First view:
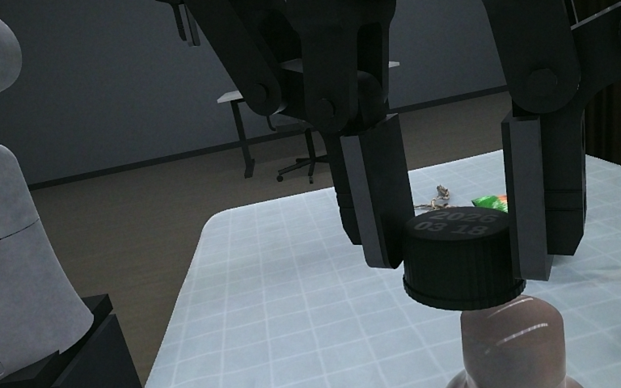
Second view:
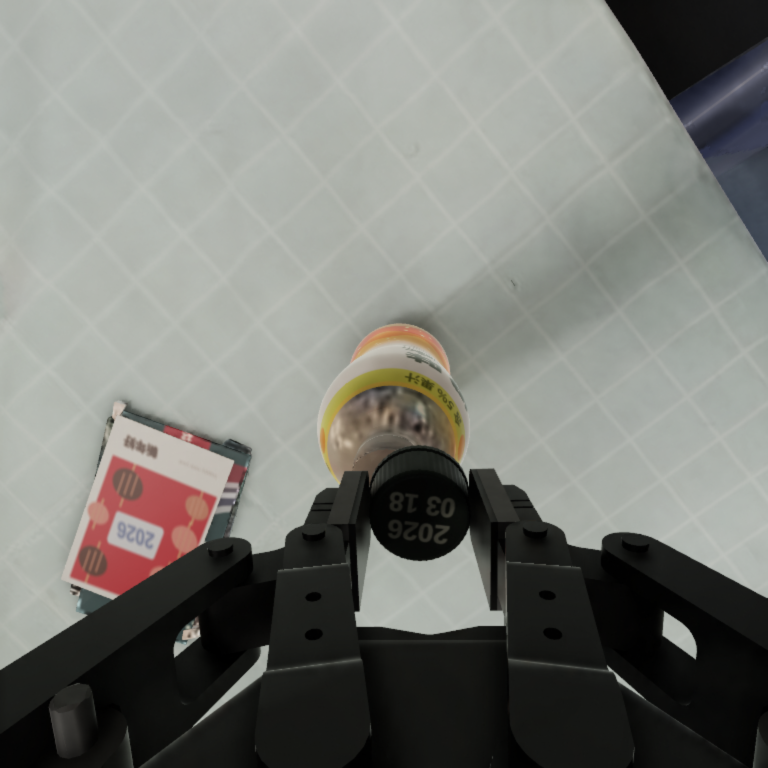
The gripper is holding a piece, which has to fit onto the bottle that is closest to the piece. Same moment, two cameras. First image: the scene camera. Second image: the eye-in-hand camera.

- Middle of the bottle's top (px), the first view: (509, 318)
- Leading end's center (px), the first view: (462, 282)
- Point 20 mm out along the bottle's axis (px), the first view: (503, 249)
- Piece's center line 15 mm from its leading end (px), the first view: (457, 228)
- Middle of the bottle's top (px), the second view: (387, 485)
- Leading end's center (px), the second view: (418, 490)
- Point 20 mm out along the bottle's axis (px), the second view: (384, 512)
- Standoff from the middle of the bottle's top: 11.0 mm
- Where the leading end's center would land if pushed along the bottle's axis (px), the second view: (418, 476)
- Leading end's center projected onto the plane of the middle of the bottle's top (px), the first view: (466, 318)

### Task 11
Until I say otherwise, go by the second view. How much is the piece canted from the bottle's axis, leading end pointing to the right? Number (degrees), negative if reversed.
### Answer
0

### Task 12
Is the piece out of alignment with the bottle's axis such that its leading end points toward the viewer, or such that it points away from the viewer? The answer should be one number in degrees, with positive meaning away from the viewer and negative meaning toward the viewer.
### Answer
-4

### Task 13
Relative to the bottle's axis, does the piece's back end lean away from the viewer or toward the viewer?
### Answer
Away

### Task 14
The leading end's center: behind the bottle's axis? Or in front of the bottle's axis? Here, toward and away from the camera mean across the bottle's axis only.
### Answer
In front

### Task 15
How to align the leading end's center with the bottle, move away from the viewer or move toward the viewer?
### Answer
Away

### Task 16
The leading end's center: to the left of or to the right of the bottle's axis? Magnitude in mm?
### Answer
Right, 10.2 mm
